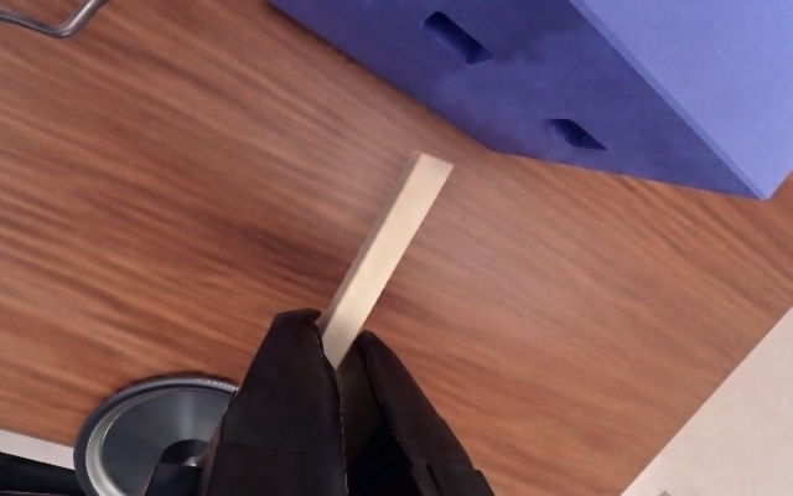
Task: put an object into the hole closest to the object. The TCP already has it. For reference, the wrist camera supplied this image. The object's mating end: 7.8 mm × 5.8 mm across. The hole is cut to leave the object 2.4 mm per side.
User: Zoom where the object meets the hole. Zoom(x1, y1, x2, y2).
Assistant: zoom(200, 0, 600, 400)
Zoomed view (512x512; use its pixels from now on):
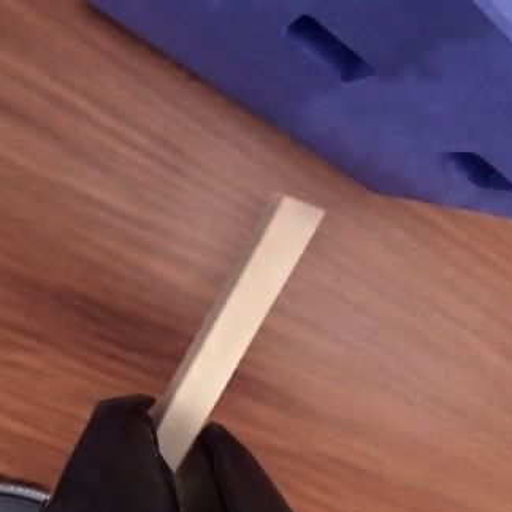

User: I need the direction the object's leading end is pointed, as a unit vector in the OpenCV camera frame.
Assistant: [0.47, -0.86, -0.17]

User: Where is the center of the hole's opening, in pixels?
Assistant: (327, 52)

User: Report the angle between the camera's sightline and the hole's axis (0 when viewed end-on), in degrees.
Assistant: 69.6°

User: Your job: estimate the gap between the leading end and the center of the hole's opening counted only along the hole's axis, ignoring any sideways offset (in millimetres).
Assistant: 18 mm

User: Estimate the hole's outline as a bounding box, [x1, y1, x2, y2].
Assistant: [279, 11, 379, 84]

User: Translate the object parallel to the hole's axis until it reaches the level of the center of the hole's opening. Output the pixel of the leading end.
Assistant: (362, 88)

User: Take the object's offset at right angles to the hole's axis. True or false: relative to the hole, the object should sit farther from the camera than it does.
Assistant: False

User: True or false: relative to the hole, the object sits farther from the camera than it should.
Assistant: True

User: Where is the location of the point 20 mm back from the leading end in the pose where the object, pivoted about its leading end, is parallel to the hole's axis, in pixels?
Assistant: (243, 304)

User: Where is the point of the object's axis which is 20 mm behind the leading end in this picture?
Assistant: (244, 306)

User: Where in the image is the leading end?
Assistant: (302, 198)
